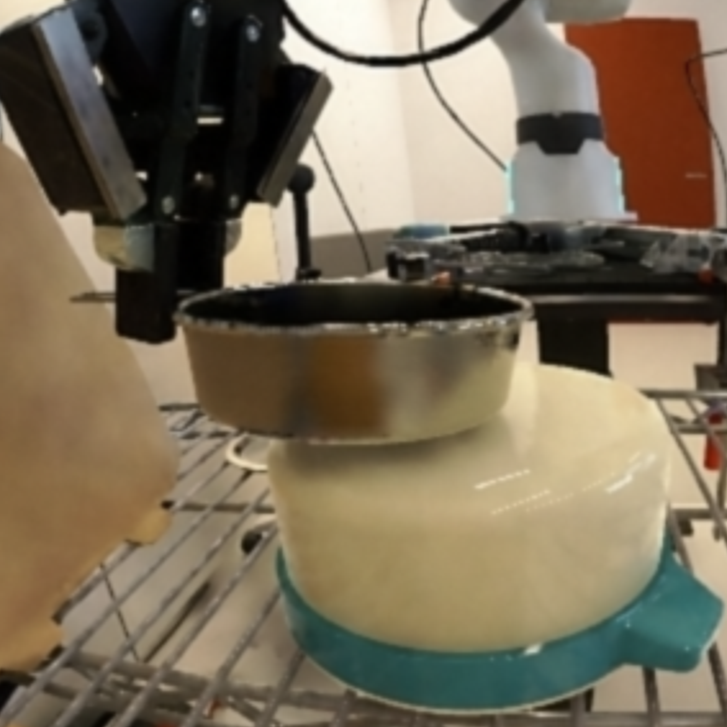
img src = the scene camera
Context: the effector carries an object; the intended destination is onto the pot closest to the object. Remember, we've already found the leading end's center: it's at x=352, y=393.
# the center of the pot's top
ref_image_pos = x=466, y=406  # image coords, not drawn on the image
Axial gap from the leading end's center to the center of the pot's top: 7.4 mm
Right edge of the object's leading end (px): x=503, y=396
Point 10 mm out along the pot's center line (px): x=464, y=372
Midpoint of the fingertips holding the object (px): x=170, y=330
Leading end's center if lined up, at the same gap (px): x=464, y=381
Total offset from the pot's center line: 32.3 mm
